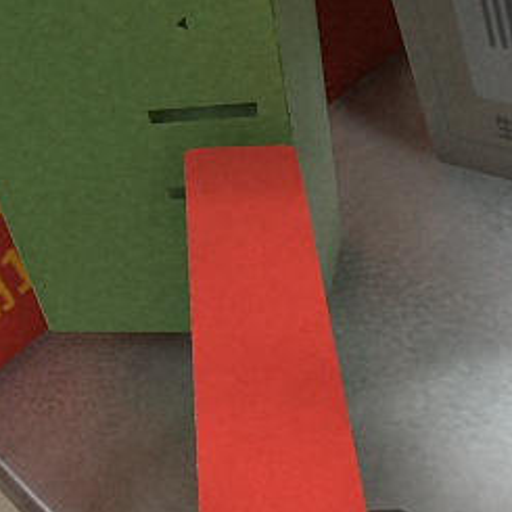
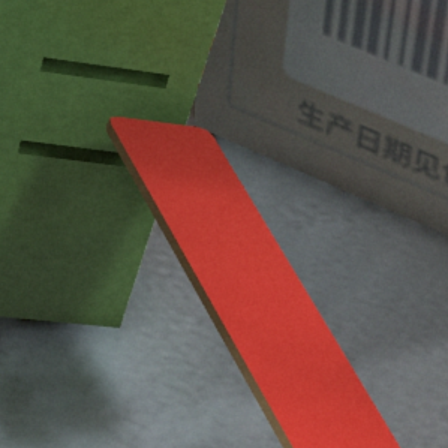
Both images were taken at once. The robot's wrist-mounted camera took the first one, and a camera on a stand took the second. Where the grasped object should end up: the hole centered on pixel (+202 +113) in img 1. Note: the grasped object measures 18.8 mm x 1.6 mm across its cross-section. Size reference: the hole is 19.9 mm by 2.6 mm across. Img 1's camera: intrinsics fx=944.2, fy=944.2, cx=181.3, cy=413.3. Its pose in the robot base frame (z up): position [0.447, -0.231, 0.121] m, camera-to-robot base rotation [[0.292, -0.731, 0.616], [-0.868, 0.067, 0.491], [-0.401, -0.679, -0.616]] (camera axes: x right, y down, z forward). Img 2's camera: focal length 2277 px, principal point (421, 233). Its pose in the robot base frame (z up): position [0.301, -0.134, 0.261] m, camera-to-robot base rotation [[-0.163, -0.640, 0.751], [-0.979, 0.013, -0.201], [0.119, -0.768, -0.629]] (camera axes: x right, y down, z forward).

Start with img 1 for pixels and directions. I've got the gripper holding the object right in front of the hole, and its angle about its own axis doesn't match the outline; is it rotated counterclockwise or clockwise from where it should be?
It's rotated 10.9° clockwise from where it should be.

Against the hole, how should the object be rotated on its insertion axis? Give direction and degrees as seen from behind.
Anticlockwise 10.9°

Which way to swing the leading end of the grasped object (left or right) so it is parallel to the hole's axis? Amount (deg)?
right, 14.2 deg

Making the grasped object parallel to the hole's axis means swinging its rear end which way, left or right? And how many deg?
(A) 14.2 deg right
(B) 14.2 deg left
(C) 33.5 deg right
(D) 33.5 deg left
B

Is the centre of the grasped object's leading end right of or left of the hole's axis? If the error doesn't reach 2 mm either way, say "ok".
right

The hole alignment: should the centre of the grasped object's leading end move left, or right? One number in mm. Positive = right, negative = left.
-8.4

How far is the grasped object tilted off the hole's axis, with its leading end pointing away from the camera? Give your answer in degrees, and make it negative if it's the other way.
+6.1
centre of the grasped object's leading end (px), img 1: (239, 150)
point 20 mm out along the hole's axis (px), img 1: (173, 178)
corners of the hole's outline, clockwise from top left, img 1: (147, 110), (256, 102), (258, 116), (150, 123)
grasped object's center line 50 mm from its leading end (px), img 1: (263, 355)
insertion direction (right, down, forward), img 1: [0.24, -0.73, 0.64]
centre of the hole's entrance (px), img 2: (105, 73)
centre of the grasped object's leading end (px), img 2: (156, 125)
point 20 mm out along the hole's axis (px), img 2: (120, 152)
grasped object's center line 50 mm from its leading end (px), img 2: (288, 354)
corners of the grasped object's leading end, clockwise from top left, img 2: (107, 115), (207, 128), (203, 136), (102, 123)
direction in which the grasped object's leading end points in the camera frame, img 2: [-0.44, -0.67, 0.60]
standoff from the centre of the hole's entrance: 7.7 mm
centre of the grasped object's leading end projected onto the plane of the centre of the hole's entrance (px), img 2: (149, 96)
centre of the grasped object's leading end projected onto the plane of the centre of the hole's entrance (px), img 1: (248, 126)

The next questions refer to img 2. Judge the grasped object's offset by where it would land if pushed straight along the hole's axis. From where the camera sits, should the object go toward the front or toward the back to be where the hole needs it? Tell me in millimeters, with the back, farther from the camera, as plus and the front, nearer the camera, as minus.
-6.0 mm
